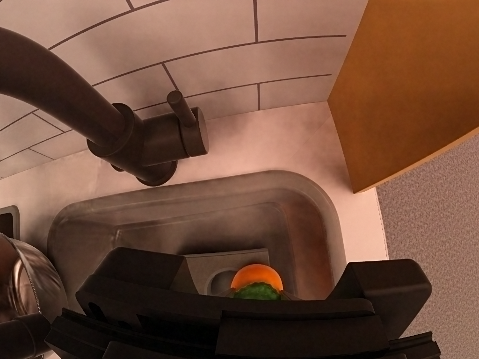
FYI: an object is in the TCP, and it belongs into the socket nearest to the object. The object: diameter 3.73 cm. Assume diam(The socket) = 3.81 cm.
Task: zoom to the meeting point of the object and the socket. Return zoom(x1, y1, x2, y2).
zoom(150, 160, 330, 340)
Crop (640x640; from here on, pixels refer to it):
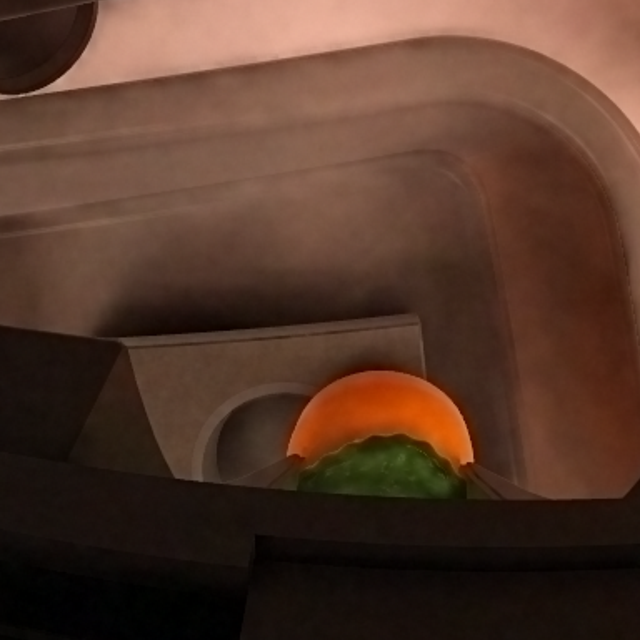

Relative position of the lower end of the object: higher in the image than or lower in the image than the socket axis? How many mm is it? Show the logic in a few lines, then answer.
Leading end at (381, 451), socket at (286, 475)
Gap along the axis ≈ 7.0 mm
Pushed straight in, it lands at (381, 444)
Its miss has a component of 32.1 px toward the top of the picture
Scale that way ≈ 4.32 px/mm
Offset = 32.1 / 4.32 = 7.4 mm
=> higher, 7.4 mm

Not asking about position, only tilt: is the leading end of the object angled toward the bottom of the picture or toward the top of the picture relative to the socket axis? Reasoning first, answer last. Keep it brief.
Leading end at (381, 451)
20 mm back along its center line: (378, 483)
If it were straight, that would be at (379, 472)
The difference has a component of 10.4 px toward the bottom of the picture
At about 4.99 px/mm, that's 10.4 / 4.99 = 2.1 mm
Its rear end leans asin(2.1 / 20) = 6° that way, so its leading end points toward the top of the picture
=> up

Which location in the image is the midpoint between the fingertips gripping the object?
(376, 477)

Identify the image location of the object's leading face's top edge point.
(381, 367)

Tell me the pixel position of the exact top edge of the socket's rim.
(286, 392)

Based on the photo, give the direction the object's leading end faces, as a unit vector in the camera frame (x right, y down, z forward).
[0.09, 0.12, 0.99]

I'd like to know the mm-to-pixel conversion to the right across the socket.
4.5

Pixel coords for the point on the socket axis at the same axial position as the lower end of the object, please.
(282, 483)
